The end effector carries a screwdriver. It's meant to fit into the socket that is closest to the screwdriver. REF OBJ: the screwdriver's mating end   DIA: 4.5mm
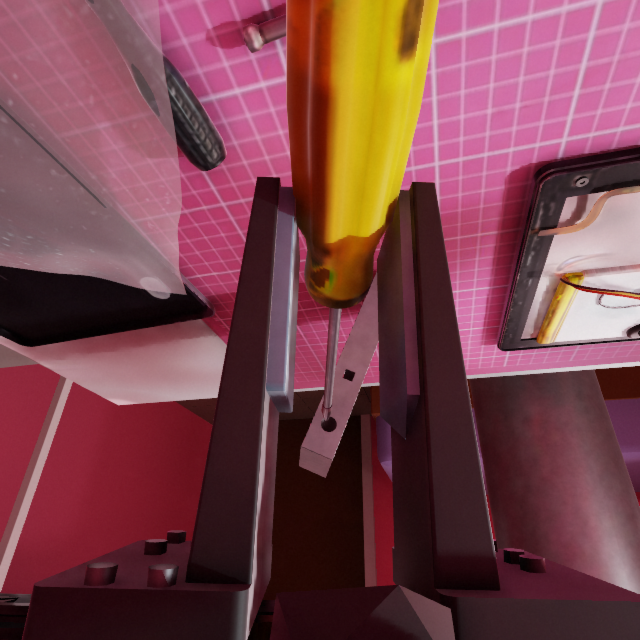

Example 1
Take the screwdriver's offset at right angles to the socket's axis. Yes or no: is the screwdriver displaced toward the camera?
Yes
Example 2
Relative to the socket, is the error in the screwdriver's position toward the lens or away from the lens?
Toward the lens
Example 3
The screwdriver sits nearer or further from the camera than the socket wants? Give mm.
Nearer, 2.8 mm.
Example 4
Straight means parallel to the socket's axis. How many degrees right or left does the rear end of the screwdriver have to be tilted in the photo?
3° right.
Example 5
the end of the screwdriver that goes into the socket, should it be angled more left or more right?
left
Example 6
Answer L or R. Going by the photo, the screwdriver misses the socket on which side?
L
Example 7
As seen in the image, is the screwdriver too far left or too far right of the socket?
Too far left
